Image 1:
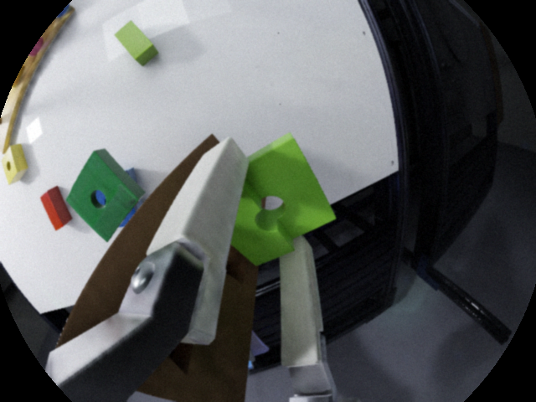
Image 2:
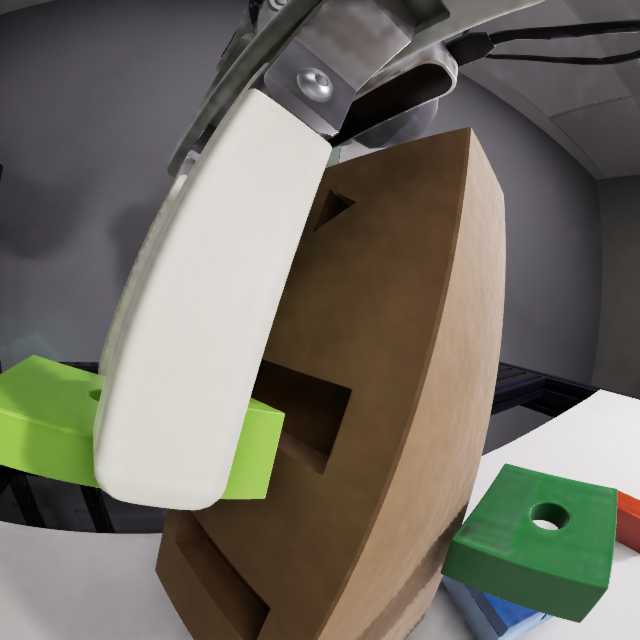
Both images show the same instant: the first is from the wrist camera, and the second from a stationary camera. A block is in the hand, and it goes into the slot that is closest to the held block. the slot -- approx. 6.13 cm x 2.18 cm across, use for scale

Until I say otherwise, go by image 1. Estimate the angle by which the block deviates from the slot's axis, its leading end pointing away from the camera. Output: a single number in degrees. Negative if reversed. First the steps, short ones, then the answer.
If it were straight, the block would be seen about 54° from end-on
It's seen about 59° from end-on
Its tail end leans 59 - 54 = 5° away from the camera, so its leading end points toward the camera
Answer: -5
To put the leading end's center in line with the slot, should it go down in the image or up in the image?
Down
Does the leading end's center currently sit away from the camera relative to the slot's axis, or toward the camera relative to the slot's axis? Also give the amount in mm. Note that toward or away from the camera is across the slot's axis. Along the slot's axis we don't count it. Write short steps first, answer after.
Image 1: leading end at [229, 229], slot at [212, 245]
Image 2: leading end at [222, 420], slot at [264, 398]
Let g be the gap along the axis, d the offset away from image 1's camera, and s the offset downward in image 1
s ≈ -3.9 mm
In image 1 it looks 13.9 mm out along the axis: 0.73 g + 0.68 d + 0.01 s = 13.9
In image 2 it looks 9.3 mm across the axis (down is positive): 0.77 d - 0.64 s = 9.3
Solving: g = 10.9 mm, d = 8.8 mm
Answer: 8.8 mm away
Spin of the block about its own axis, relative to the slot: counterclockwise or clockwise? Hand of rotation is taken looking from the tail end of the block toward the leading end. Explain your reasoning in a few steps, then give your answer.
Across its leading end, its midline runs from [196, 196] to [256, 254]
Matched to the slot, that would run from [197, 194] to [256, 256]
So it's rolled about 3° counterclockwise
Answer: Counterclockwise
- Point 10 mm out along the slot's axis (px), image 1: [223, 239]
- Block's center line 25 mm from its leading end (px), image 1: [263, 212]
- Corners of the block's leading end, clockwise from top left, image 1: [200, 186], [256, 244], [256, 266], [191, 207]
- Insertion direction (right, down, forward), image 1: [-0.80, 0.46, 0.38]
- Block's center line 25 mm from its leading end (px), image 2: [137, 403]
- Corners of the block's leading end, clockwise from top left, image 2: [199, 371], [287, 413], [266, 499], [188, 422]
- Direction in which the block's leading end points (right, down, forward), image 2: [0.74, 0.29, 0.60]
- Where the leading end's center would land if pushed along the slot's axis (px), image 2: [252, 425]
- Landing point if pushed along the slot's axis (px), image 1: [217, 235]
